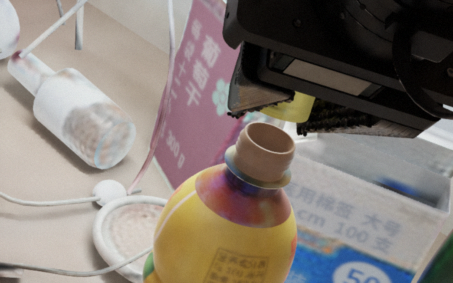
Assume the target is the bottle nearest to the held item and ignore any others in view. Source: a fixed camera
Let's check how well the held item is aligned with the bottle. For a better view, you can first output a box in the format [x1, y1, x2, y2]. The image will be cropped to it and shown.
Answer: [160, 40, 330, 210]
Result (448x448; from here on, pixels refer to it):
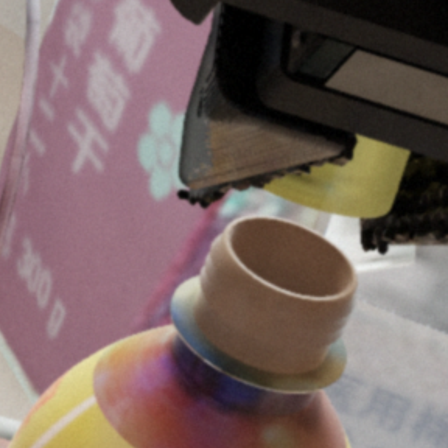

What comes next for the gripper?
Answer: Swing the held item's upper end 3° to the right and 12° toward the viewer, pivoting on its bottom. Shift the held item 3.7 mm to the right and 16.8 mm away from the viewer. Then slide it straight on.
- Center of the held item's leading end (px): [301, 178]
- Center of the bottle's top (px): [290, 258]
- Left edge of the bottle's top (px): [223, 229]
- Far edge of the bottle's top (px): [304, 225]
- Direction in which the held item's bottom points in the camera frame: [-0.32, 0.89, 0.32]
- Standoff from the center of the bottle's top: 24.3 mm
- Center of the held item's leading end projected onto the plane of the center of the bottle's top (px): [251, 295]
